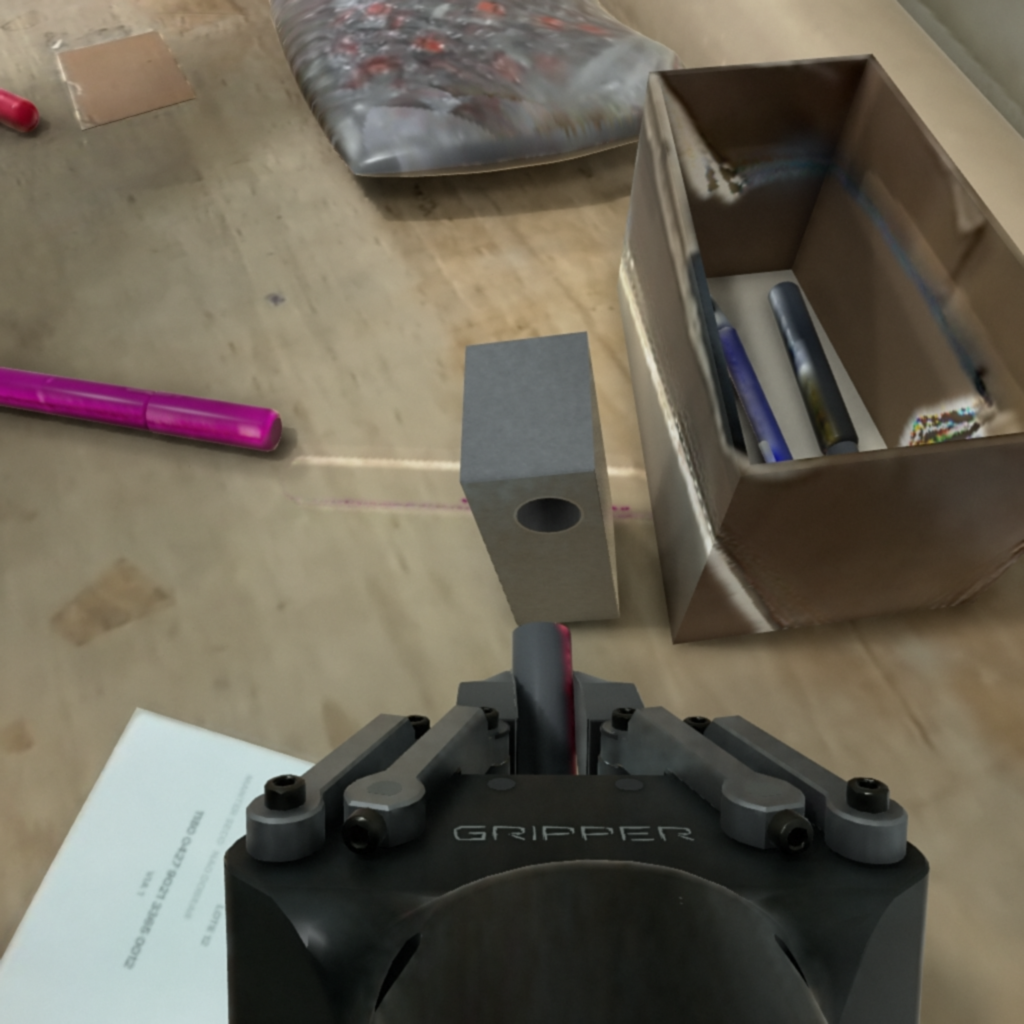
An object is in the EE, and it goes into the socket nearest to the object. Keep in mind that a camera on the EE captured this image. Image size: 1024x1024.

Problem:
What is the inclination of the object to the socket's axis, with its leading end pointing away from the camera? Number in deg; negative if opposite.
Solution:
+1

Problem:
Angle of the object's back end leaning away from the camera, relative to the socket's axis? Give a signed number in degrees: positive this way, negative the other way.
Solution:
-1

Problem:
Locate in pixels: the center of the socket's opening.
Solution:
(548, 515)

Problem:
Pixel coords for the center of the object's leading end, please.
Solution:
(541, 634)

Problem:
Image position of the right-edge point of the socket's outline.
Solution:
(581, 515)

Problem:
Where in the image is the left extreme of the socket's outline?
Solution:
(516, 516)

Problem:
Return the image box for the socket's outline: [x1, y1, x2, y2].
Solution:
[516, 497, 581, 532]

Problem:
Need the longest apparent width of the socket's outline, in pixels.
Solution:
65

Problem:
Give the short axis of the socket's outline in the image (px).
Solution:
35

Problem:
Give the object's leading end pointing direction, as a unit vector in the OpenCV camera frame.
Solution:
[0.00, -0.83, 0.55]

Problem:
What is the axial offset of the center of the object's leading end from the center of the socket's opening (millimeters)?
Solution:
36.4

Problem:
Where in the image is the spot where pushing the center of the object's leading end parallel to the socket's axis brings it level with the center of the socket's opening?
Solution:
(539, 515)

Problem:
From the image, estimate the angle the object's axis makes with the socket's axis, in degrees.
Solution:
1
